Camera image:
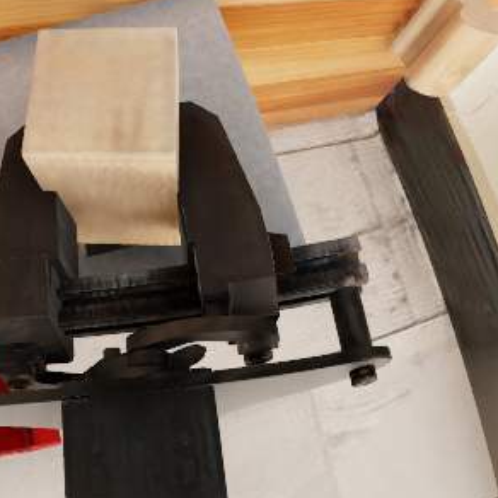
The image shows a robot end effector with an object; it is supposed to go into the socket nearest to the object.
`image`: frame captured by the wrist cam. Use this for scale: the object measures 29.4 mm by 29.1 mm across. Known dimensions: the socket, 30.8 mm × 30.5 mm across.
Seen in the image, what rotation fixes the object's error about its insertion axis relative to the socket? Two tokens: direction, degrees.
anticlockwise 16
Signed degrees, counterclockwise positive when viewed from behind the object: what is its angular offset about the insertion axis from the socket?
-16
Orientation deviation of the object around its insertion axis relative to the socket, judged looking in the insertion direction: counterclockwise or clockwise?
clockwise
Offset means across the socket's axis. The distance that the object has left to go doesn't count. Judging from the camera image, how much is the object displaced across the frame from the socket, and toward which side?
1.8 mm toward the right
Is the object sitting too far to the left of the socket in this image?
No
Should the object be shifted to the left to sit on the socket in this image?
Yes
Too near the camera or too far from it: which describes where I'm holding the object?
Too near the camera.
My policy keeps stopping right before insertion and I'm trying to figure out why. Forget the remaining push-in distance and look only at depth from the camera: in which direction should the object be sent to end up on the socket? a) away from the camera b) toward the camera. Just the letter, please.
a
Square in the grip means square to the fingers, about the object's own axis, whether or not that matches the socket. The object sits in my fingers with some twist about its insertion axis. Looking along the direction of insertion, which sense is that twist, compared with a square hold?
Clockwise
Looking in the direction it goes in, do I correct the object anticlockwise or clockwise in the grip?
anticlockwise
